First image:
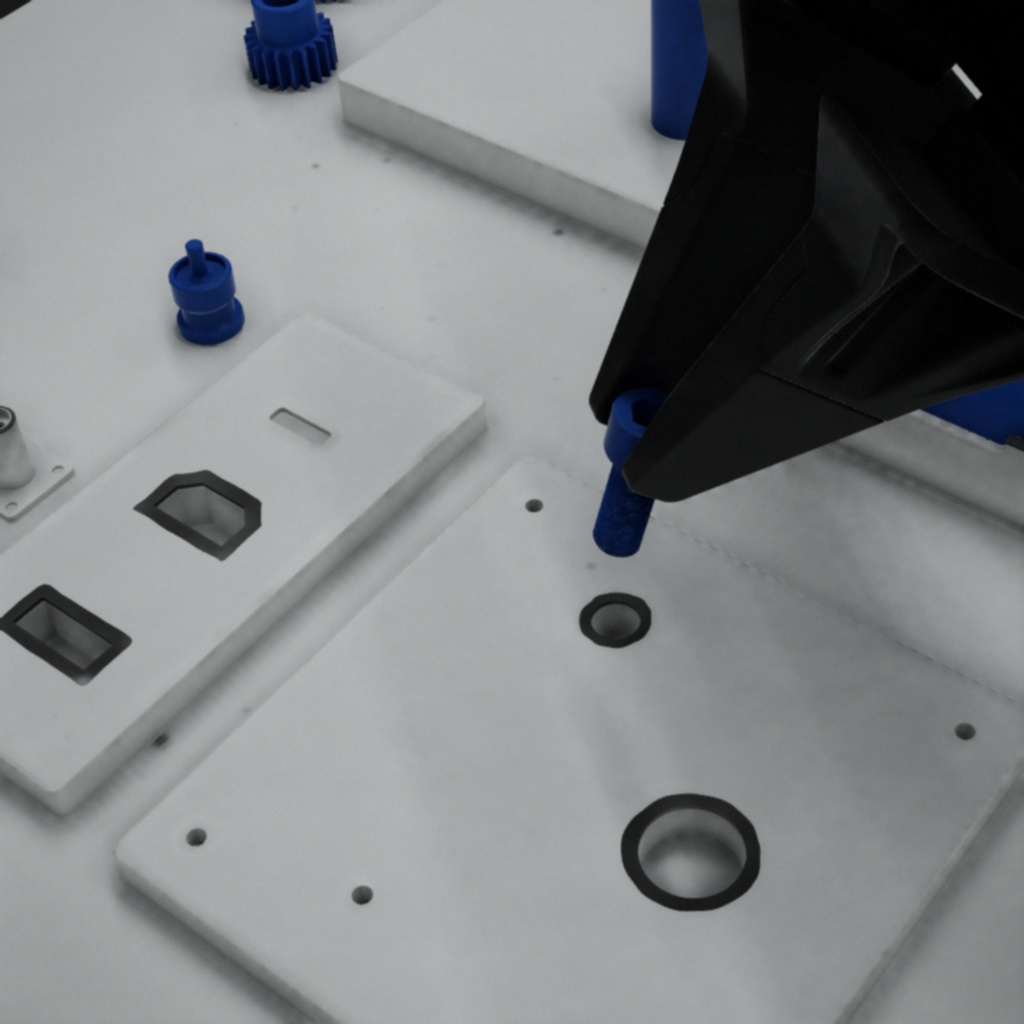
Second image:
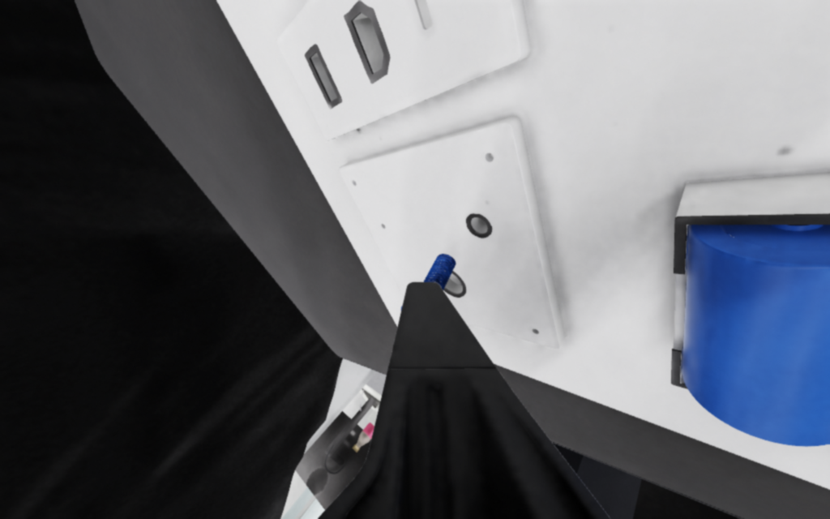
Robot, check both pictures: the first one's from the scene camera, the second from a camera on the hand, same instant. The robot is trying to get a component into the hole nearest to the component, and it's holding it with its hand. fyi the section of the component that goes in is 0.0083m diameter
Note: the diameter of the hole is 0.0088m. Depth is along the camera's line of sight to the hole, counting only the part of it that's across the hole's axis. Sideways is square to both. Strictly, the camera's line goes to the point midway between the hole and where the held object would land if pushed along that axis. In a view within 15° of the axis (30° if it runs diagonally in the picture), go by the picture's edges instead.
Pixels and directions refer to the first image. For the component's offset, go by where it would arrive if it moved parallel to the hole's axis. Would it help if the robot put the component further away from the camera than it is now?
Yes

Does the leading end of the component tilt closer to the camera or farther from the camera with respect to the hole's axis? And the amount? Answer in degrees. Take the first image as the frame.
Closer, 2°

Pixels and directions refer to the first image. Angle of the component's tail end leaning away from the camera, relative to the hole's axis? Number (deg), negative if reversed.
+2

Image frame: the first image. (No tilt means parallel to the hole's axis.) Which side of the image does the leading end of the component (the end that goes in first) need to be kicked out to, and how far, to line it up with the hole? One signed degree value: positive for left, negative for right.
-12°

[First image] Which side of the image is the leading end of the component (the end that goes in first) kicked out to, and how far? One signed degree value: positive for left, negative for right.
12°
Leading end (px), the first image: (616, 540)
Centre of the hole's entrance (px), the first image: (615, 619)
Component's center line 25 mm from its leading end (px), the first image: (647, 429)
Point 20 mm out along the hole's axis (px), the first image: (613, 544)
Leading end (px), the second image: (446, 260)
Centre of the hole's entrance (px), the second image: (478, 226)
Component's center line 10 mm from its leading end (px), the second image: (436, 278)
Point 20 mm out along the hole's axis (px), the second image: (453, 251)
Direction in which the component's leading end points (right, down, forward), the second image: [0.44, -0.70, 0.57]
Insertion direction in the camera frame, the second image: [0.62, -0.58, 0.53]
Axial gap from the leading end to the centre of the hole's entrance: 23.8 mm
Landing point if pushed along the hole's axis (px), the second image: (476, 229)
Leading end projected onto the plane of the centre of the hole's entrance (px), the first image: (618, 630)
